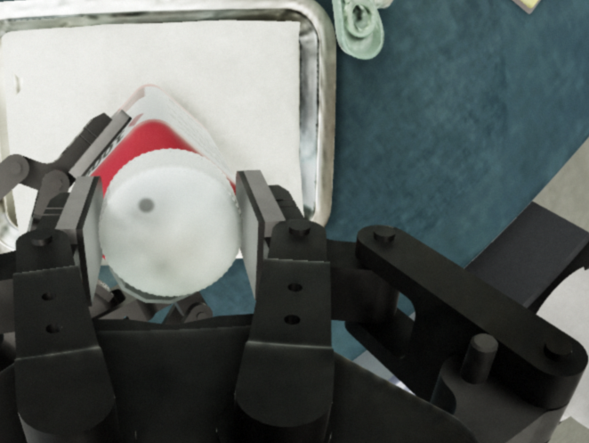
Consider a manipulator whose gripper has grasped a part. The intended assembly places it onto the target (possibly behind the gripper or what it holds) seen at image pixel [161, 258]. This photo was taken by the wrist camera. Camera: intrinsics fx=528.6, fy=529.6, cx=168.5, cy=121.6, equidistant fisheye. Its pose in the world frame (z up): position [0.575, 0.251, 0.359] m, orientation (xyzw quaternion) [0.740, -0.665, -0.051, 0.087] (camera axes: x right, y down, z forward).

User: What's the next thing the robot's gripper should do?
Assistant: Move the part 3.9 mm to the left and 18.3 mm away from the viewer. Then push it straight on.
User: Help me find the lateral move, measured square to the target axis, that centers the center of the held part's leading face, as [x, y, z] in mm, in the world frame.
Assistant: [-18.7, 0.5, 0.0]
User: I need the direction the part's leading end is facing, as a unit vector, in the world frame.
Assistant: [0.02, -0.01, -1.00]
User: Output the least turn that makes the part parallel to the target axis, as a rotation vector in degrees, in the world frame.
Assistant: [1, 1, 0]
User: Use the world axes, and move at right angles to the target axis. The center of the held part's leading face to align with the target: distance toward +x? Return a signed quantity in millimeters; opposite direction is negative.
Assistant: -18.7
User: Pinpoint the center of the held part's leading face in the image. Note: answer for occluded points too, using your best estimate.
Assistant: (169,212)
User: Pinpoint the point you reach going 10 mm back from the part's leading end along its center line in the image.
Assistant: (170,225)
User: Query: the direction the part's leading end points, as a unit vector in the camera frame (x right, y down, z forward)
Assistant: [-0.03, -0.21, 0.98]
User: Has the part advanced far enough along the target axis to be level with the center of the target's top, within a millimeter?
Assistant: No
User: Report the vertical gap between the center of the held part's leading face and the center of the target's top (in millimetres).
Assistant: 5.5 mm
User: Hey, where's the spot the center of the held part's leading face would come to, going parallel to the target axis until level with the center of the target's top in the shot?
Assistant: (168,205)
